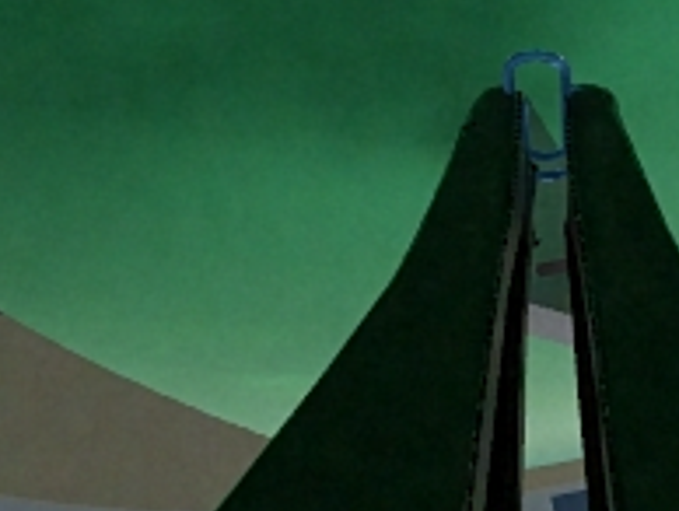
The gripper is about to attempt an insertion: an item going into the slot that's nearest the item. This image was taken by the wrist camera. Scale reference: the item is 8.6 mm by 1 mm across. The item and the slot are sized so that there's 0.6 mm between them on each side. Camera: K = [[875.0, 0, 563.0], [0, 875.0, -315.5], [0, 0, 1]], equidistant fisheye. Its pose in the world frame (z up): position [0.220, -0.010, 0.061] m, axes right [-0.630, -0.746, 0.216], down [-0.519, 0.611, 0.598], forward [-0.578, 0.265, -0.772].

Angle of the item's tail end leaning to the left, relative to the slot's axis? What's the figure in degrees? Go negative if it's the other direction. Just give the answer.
2

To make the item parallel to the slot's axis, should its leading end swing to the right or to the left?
Left

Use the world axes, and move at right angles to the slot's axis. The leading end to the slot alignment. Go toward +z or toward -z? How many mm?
5.4 mm +z

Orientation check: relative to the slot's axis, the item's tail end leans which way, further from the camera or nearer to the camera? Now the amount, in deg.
8° further

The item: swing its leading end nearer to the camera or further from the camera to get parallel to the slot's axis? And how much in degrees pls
8° further

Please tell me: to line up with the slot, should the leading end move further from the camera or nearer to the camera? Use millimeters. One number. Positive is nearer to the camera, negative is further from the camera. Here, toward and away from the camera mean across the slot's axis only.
4.7

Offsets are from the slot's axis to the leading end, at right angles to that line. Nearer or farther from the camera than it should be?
farther

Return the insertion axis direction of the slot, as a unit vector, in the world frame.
[-0.75, 0.66, 0.00]

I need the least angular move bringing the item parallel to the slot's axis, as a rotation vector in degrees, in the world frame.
[-5, -6, 0]

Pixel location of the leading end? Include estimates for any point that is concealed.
[547, 178]

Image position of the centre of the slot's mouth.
[567, 264]

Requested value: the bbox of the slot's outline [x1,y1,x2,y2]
[535, 253, 598, 276]

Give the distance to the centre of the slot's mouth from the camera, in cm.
14.3 cm

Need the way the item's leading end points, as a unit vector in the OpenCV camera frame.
[0.01, 0.87, 0.49]

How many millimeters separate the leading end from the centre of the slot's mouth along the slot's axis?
Can't tell exactly when looking along the axis: probably 16 to 31 mm. A side view would settle it.

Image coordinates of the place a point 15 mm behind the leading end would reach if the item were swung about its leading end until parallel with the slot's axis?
[547, 134]

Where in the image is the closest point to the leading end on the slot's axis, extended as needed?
[571, 212]

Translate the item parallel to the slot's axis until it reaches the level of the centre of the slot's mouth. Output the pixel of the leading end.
[547, 236]
